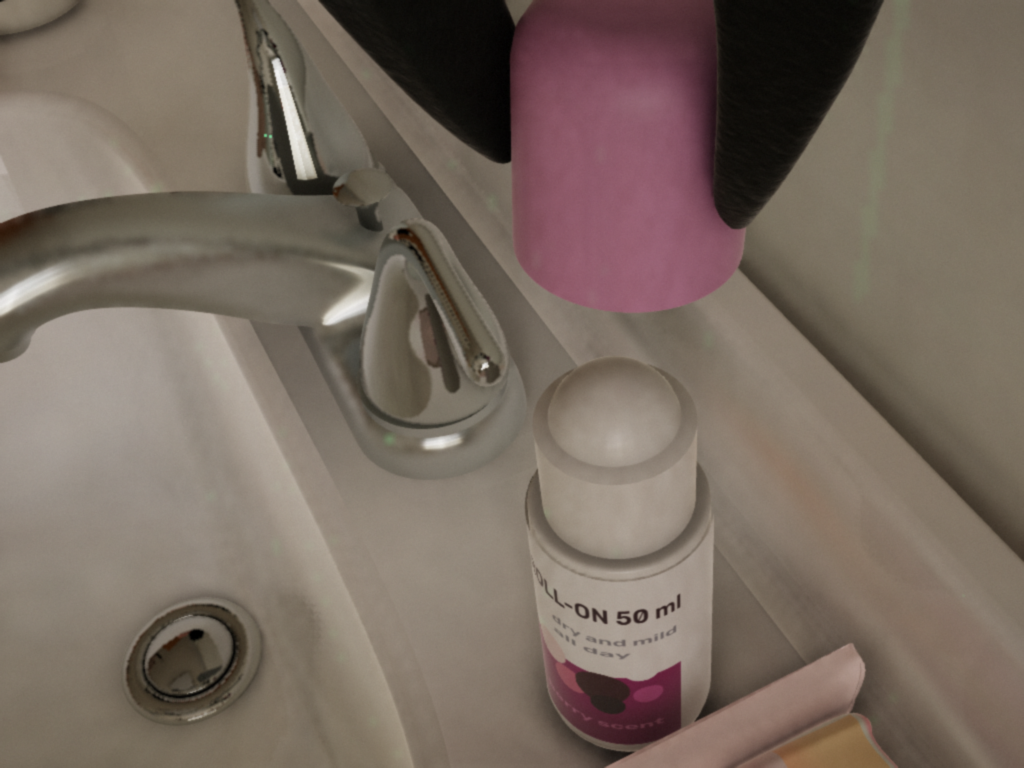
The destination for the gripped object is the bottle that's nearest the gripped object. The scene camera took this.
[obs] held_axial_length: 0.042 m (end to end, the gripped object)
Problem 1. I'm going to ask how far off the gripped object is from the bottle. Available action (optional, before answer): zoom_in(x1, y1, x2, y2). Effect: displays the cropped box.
zoom_in(450, 0, 970, 520)
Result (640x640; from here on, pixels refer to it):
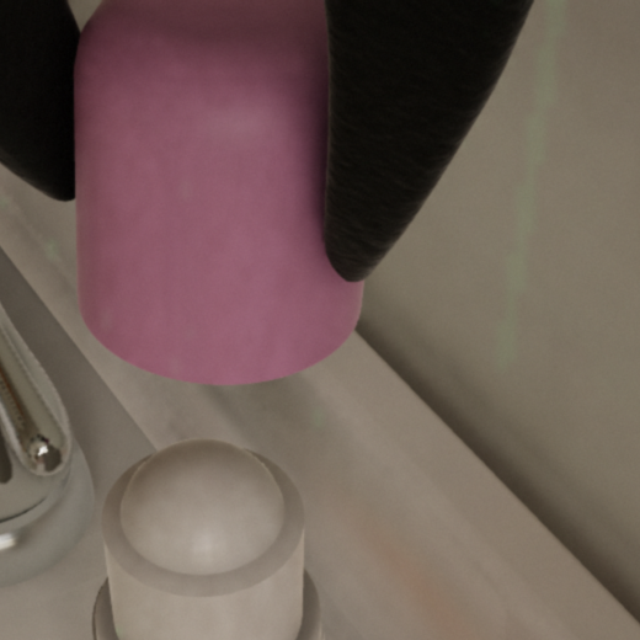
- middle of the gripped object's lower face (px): (218, 295)
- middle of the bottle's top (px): (199, 465)
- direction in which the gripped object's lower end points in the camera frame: [0.02, 0.73, 0.68]
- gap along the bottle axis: 31.5 mm
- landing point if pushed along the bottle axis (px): (224, 458)
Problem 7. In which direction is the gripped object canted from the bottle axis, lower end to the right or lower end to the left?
left
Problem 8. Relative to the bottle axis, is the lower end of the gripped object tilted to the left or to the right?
left
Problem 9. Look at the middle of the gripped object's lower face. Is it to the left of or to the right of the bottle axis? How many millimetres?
3.6 mm right
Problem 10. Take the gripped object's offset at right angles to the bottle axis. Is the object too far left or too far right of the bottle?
right
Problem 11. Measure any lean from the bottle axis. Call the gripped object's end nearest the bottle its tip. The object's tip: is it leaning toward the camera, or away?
toward
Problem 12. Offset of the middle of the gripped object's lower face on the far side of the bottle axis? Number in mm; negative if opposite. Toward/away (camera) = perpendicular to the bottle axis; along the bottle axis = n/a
1.1
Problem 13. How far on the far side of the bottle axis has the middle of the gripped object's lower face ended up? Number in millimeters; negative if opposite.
1.1
